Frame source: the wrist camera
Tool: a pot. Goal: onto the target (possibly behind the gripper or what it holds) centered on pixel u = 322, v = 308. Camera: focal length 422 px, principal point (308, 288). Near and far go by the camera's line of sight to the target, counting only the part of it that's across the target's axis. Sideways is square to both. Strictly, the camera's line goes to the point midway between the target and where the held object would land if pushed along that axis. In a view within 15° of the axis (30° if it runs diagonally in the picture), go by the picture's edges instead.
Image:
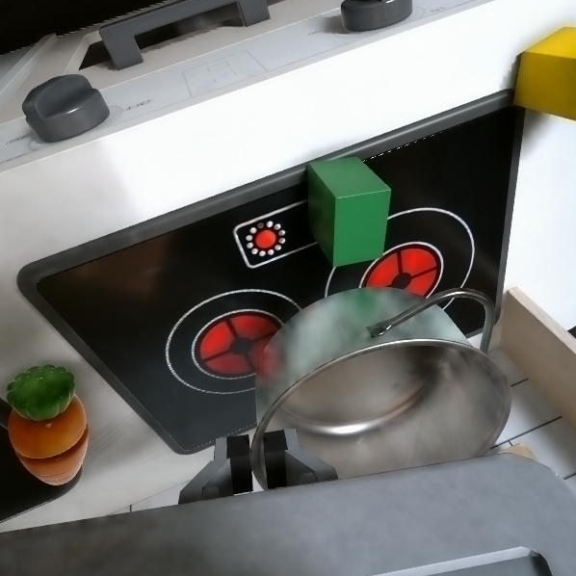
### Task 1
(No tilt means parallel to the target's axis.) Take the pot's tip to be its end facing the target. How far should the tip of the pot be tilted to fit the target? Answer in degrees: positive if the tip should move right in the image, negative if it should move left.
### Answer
-5°
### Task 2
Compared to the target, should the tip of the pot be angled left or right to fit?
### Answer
Left.
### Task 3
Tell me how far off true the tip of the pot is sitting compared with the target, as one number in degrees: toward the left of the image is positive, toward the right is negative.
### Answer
-5°
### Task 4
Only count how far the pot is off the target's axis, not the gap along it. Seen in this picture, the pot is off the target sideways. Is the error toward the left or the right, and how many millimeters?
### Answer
Toward the right, 2 mm
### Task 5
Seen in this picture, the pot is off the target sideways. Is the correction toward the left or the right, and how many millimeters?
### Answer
Toward the left, 2 mm
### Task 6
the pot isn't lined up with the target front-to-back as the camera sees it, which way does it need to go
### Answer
back, away from the camera
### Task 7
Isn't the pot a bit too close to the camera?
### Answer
Yes
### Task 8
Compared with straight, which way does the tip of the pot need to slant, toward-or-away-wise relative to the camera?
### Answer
Toward the camera
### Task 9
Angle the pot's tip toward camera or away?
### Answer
toward
